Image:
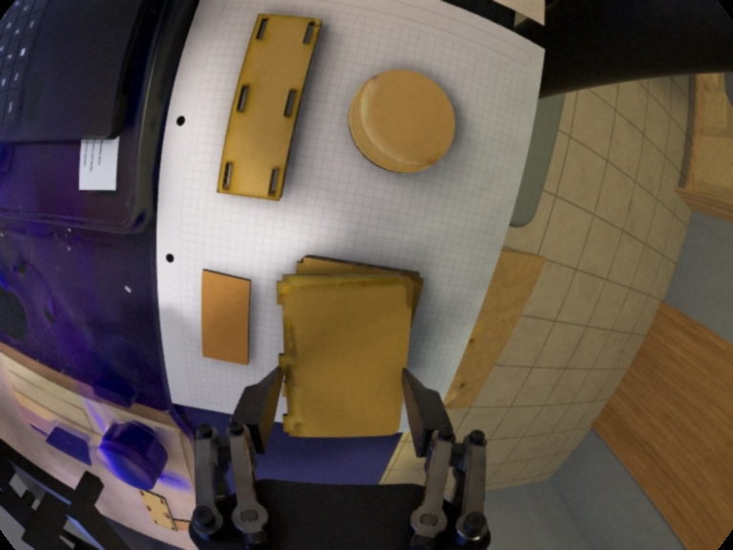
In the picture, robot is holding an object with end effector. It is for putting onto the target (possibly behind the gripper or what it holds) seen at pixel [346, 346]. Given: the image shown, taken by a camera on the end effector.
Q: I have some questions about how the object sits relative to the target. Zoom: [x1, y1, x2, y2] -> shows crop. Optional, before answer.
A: [200, 150, 540, 490]
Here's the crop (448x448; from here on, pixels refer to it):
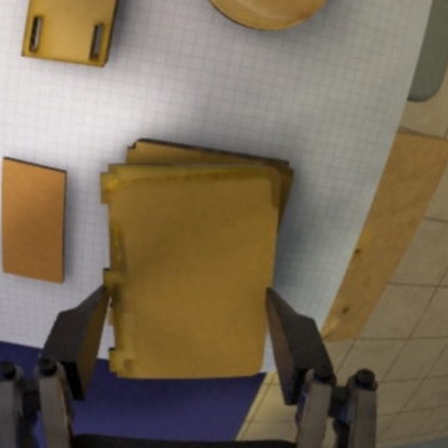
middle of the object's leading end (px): [187, 282]
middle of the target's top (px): [192, 258]
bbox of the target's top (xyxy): [106, 138, 297, 344]
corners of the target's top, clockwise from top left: [127, 138], [297, 167], [242, 344], [106, 329]
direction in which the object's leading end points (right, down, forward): [-0.10, -0.16, 0.98]
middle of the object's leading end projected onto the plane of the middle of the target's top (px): [186, 265]

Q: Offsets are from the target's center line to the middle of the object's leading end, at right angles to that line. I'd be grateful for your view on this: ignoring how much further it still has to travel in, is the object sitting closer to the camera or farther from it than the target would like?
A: farther

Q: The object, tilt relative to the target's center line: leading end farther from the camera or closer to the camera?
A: farther

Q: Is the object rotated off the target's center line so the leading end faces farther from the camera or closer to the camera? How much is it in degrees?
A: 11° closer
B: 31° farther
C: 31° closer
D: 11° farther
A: D

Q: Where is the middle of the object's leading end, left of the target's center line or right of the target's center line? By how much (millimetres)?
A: left, 3.1 mm

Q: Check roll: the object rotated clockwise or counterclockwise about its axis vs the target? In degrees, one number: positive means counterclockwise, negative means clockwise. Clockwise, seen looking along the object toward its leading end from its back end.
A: +8

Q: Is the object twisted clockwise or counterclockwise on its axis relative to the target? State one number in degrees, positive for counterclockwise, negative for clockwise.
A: +8
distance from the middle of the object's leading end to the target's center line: 4.5 mm
